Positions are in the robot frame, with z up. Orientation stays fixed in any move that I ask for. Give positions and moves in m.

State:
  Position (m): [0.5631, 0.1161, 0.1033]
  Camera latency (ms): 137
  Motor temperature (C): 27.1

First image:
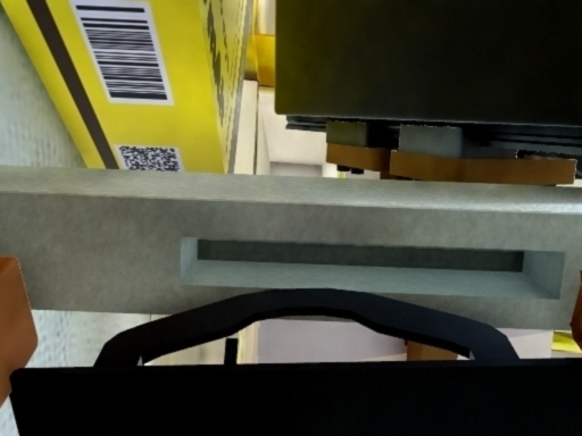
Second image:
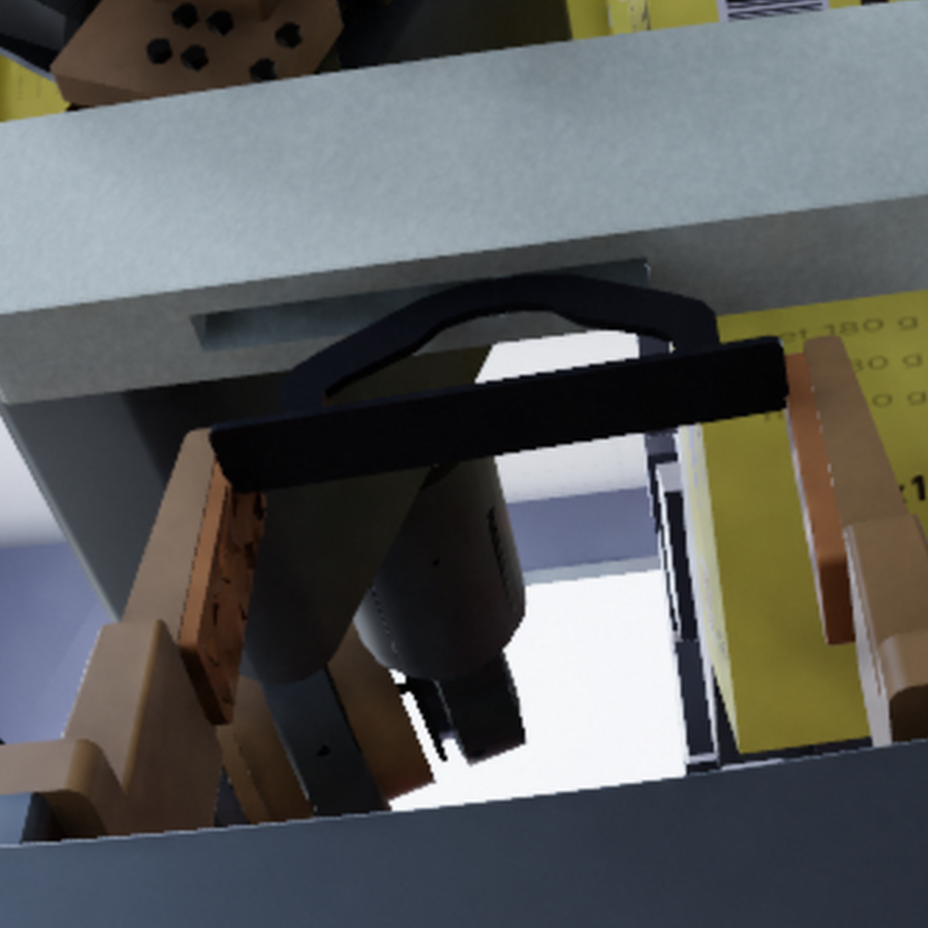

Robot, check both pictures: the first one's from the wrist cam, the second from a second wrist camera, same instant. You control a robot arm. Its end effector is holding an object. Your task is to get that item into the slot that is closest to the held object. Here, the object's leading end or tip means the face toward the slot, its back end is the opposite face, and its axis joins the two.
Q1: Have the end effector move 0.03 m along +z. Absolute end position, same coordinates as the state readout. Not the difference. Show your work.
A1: Now at [0.5631, 0.1161, 0.1033]
Move by [0.0000, 0.0000, 0.0300]
x: 0.5631 + 0.0000 = 0.5631
y: 0.1161 + 0.0000 = 0.1161
z: 0.1033 + 0.0300 = 0.1333
=> [0.5631, 0.1161, 0.1333]
